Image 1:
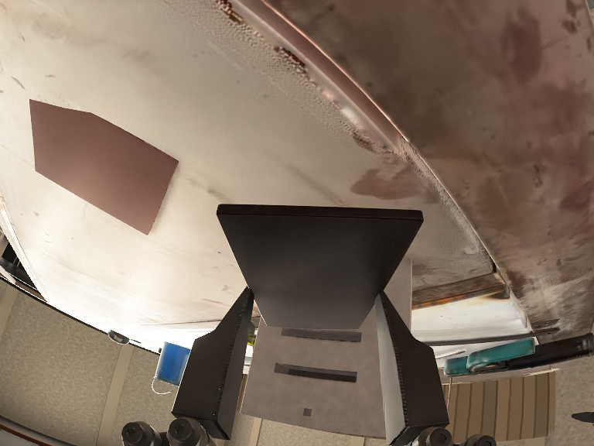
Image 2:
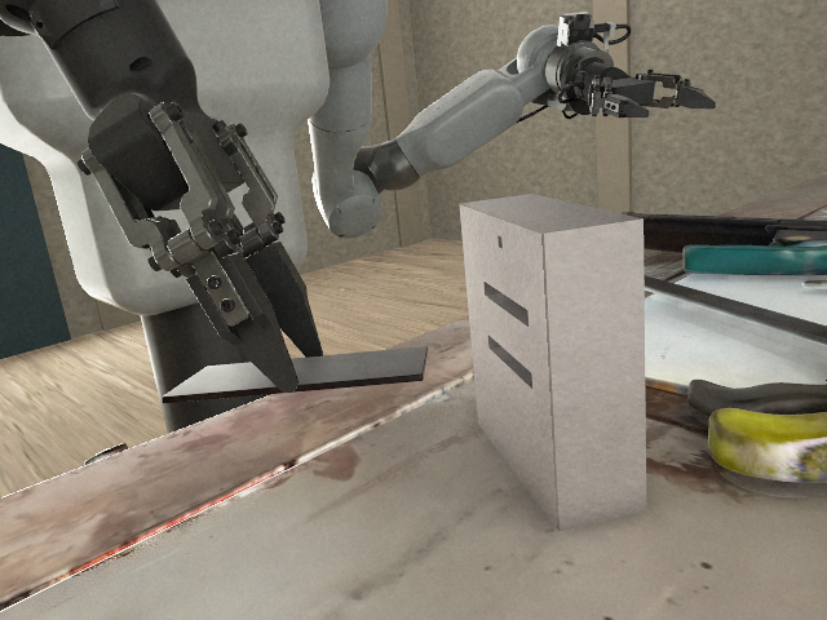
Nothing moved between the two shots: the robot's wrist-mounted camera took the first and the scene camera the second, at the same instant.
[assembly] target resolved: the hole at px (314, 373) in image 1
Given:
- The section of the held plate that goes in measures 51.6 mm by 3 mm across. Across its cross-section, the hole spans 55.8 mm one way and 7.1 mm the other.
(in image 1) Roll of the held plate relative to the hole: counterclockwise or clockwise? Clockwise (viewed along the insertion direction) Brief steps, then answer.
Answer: Across its leading end, its midline runs from (266, 324) to (358, 327)
Matched to the hole, that would run from (267, 318) to (358, 332)
So it's rolled about 7° counterclockwise
So: counterclockwise

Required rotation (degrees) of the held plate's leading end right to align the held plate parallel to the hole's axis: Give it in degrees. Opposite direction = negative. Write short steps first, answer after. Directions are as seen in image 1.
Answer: Leading end at (312, 326)
50 mm back along its center line: (314, 296)
If it were straight, that would be at (283, 294)
The difference has a component of 30.5 px right
At about 2.33 px/mm, that's 30.5 / 2.33 = 13.1 mm
Its rear end leans asin(13.1 / 50) = 15° that way, so its leading end points left
So: 15

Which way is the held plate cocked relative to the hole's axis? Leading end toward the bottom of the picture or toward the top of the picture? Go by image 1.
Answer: up

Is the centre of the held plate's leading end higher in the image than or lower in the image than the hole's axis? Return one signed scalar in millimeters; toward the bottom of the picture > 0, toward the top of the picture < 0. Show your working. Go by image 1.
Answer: Leading end at (312, 326), hole at (314, 373)
Gap along the axis ≈ 36.8 mm
Pushed straight in, it lands at (326, 340)
Its miss has a component of 31.4 px toward the top of the picture
Scale that way ≈ 1.45 px/mm
Offset = 31.4 / 1.45 = 21.7 mm
So: -21.7
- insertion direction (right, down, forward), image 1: [0.29, 0.56, 0.78]
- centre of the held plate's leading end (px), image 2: (425, 362)
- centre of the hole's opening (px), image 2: (504, 302)
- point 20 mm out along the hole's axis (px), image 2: (460, 309)
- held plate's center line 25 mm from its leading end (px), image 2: (369, 367)
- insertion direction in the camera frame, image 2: [0.97, -0.16, 0.18]
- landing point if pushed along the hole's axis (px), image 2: (504, 348)

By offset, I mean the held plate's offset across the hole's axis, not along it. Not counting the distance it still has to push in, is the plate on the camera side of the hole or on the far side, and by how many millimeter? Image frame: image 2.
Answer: On the far side, 11.8 mm.

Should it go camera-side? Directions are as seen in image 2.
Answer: Yes.
